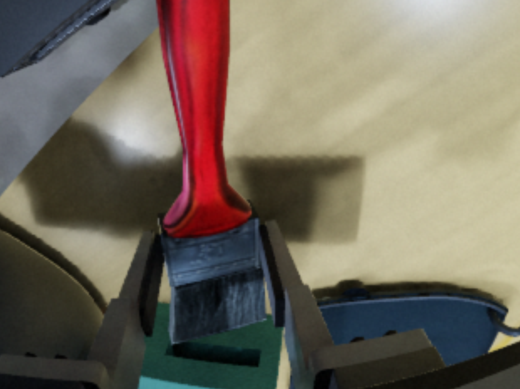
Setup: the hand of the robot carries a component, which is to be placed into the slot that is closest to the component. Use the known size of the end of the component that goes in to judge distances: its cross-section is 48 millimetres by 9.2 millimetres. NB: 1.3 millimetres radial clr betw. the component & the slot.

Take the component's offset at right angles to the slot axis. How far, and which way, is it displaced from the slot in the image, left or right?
3.6 mm right

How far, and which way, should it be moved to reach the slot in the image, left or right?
3.6 mm left

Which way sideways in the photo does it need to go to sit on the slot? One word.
left

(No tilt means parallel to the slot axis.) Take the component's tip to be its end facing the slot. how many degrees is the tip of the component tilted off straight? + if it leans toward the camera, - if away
-5°

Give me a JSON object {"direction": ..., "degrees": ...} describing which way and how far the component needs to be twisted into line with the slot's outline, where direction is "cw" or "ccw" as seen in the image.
{"direction": "cw", "degrees": 27}

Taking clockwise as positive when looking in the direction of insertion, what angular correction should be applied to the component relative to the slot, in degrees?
27°

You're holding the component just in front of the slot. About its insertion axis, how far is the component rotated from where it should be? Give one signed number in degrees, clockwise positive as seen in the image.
-27°
